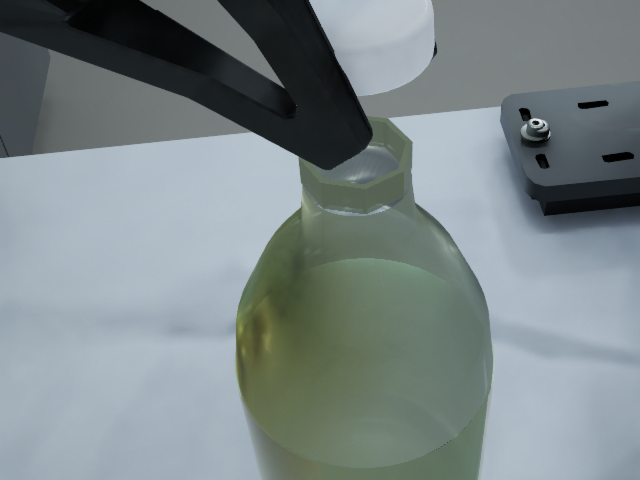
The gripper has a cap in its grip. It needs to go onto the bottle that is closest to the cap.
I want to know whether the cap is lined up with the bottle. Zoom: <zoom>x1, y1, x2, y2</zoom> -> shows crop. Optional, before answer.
<zoom>210, 0, 510, 300</zoom>
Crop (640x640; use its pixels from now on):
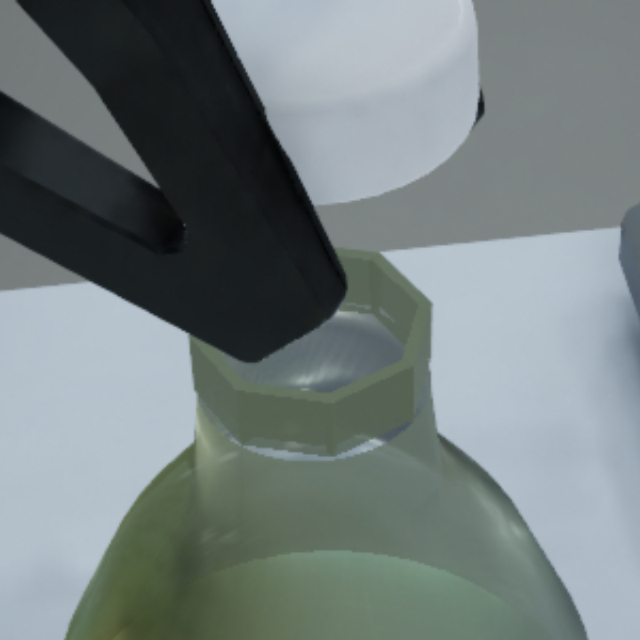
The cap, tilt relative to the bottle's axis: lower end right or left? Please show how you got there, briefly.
Lower end at (322, 119)
10 mm back along its center line: (314, 32)
If it were straight, that would be at (319, 34)
The difference has a component of 5.2 px left
At about 10.28 px/mm, that's 5.2 / 10.28 = 0.5 mm
Its top leans asin(0.5 / 10) = 3° that way, so its lower end points right
So: Right
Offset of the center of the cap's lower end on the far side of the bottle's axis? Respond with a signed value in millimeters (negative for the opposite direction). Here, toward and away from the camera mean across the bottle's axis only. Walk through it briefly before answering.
Lower end at (322, 119), bottle at (311, 319)
Gap along the axis ≈ 20.2 mm
Pushed straight on, it lands at (328, 273)
Its miss has a component of 44.9 px away from the camera
Scale that way ≈ 6.11 px/mm
Offset = 44.9 / 6.11 = 7.3 mm
So: 7.3
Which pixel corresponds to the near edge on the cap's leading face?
(326, 212)
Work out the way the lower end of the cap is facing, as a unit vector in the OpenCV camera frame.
[0.11, 0.70, 0.70]
